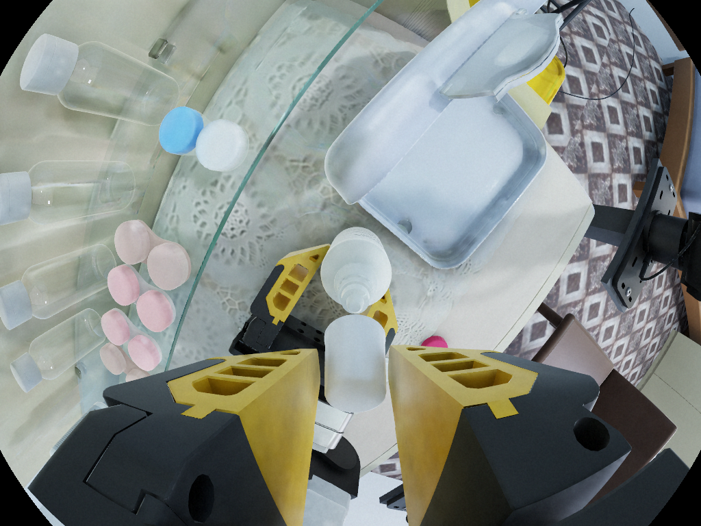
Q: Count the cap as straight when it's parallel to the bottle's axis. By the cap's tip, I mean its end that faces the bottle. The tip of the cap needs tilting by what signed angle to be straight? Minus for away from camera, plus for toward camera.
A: -11°
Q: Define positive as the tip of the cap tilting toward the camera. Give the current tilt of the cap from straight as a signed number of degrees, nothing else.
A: 11
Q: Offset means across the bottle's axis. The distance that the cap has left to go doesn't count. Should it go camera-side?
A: Yes.
